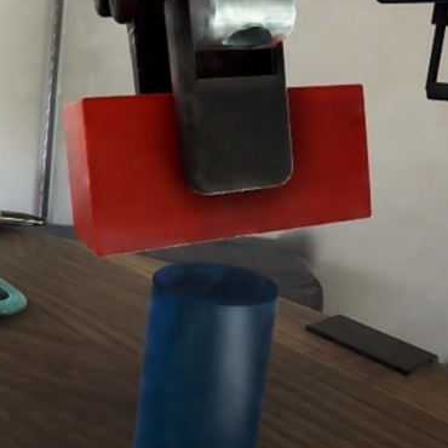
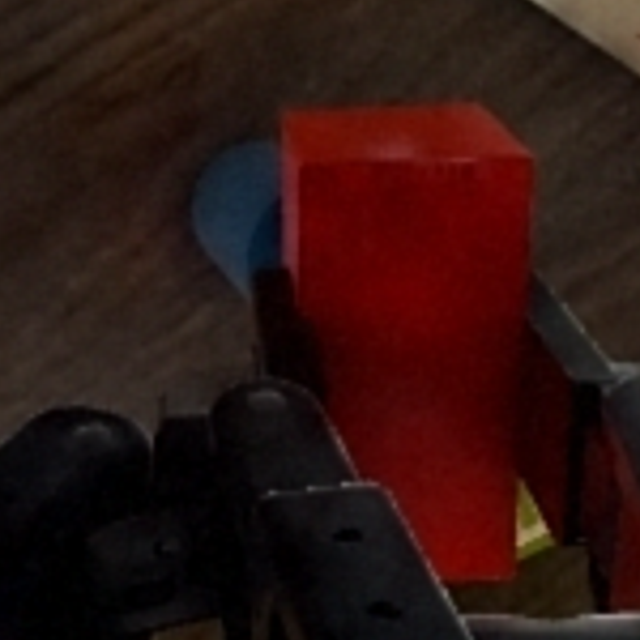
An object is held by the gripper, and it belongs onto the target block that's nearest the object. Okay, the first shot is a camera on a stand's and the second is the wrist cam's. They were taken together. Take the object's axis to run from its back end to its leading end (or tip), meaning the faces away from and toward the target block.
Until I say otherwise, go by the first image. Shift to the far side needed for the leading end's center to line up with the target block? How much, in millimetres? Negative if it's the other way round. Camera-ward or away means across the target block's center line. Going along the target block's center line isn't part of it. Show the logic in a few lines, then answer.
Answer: The first image: leading end at [221, 227], target block at [216, 281]
The second image: leading end at [378, 294], target block at [332, 265]
Let g be the gap along the axis, d the offset away from the first image's camera, and s the offset to the right in the first image
s ≈ -0.4 mm
In the first image it looks 11.9 mm out along the axis: 0.95 g + 0.32 d = 11.9
In the second image it looks 8.2 mm out along the axis: 0.34 g - 0.89 d - 0.3 s = 8.2
Solving: g = 13.8 mm, d = -3.8 mm
So: +3.8
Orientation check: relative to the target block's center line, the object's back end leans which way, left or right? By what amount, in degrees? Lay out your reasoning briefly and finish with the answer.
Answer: Leading end at [221, 227]
10 mm back along its center line: [217, 182]
If it were straight, that would be at [226, 183]
The difference has a component of 8.9 px left
At about 4.54 px/mm, that's 8.9 / 4.54 = 2.0 mm
Its back end leans asin(2.0 / 10) = 12° that way, so its leading end points right
So: 12° left
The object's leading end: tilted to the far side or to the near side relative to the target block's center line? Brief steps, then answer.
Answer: Leading end at [221, 227]
10 mm back along its center line: [217, 182]
If it were straight, that would be at [226, 183]
The difference has a component of 0.6 px to the far side
At about 0.82 px/mm, that's 0.6 / 0.82 = 0.7 mm
Its back end leans asin(0.7 / 10) = 4° that way, so its leading end points to the near side
So: near side
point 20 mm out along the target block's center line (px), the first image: [226, 197]
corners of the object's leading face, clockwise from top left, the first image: [74, 236], [309, 205], [373, 218], [96, 258]
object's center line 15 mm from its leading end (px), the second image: [396, 335]
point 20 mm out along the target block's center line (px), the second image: [369, 293]
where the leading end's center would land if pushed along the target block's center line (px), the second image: [352, 274]
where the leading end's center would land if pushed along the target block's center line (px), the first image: [213, 286]
